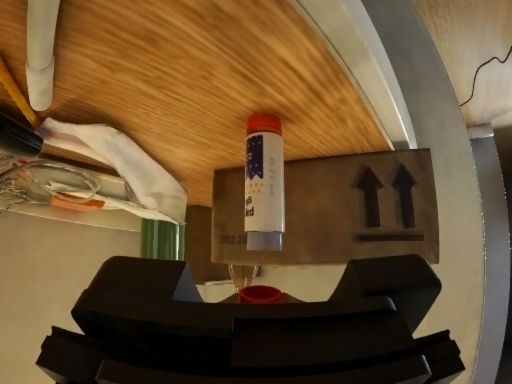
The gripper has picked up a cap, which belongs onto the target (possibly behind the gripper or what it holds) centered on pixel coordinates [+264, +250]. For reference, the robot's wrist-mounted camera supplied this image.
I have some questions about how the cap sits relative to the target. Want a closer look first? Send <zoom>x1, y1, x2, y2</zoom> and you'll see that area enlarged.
<zoom>220, 220, 320, 320</zoom>
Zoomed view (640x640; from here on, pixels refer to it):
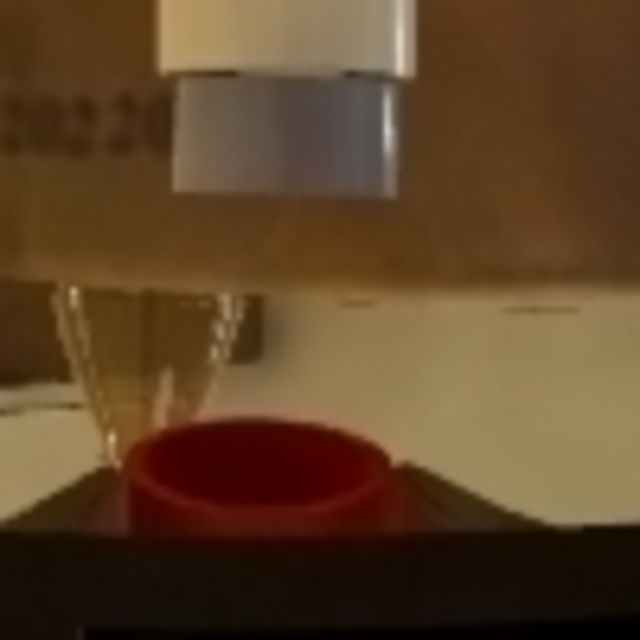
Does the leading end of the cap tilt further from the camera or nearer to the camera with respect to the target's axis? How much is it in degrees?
12° nearer
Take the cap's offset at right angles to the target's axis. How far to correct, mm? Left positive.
-2 mm
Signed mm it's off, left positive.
2 mm
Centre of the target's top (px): (286, 194)
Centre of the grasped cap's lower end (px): (258, 461)
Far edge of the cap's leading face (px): (260, 416)
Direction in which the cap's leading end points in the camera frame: [0.02, -1.00, 0.02]
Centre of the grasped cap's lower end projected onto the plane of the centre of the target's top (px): (264, 194)
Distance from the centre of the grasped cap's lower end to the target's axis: 0.002 m
